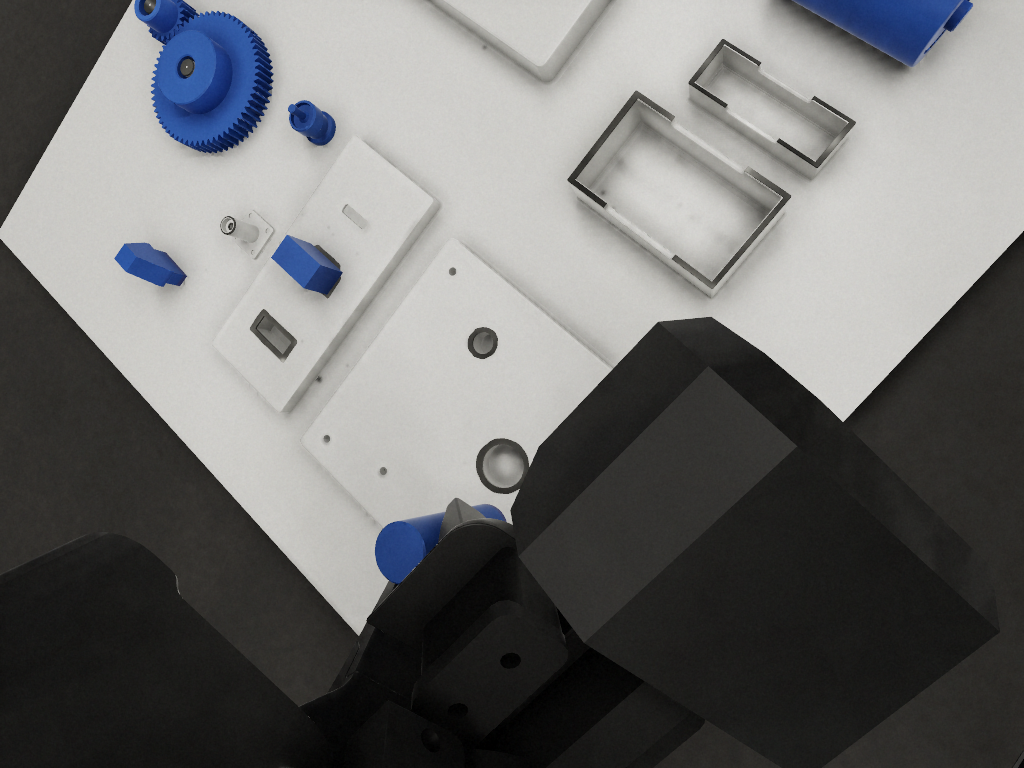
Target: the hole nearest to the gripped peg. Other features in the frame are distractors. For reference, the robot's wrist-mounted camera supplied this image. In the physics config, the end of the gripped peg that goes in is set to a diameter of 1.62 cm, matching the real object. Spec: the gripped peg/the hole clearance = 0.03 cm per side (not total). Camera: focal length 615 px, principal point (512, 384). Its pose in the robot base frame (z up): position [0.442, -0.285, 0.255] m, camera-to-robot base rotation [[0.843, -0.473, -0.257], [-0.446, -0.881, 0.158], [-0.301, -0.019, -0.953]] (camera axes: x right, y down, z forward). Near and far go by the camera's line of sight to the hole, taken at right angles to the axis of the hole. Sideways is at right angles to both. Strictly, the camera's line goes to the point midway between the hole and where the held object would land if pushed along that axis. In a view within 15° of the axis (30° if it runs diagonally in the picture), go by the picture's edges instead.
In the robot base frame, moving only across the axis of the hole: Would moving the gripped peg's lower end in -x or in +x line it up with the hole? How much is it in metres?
+x, 0.0020 m
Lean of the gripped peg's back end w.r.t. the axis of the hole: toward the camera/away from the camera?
away
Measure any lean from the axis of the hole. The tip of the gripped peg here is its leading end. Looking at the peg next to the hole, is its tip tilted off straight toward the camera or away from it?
Its tip is tilted off toward the camera.
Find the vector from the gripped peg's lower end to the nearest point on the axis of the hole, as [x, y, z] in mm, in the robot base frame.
[2.0, 17.6, 0.0]
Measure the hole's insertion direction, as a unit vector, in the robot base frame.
[0.00, 0.00, -1.00]
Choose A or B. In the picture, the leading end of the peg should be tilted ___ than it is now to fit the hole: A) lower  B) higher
B
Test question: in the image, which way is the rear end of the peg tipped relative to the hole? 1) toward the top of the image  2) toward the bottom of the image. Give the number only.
1
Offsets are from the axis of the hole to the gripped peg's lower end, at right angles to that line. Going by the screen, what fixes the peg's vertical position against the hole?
Bring it higher
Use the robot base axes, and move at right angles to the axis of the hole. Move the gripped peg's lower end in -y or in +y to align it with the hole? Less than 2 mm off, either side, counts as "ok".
+y
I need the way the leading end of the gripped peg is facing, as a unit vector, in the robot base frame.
[0.09, -0.12, -0.99]
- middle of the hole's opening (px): (502, 466)
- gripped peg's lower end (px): (486, 528)
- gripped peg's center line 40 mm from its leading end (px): (419, 547)
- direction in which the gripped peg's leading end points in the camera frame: [0.43, 0.08, 0.90]
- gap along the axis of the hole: 0.0363 m
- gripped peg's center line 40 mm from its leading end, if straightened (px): (436, 558)
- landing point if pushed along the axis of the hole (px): (518, 509)
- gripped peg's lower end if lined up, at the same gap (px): (468, 477)
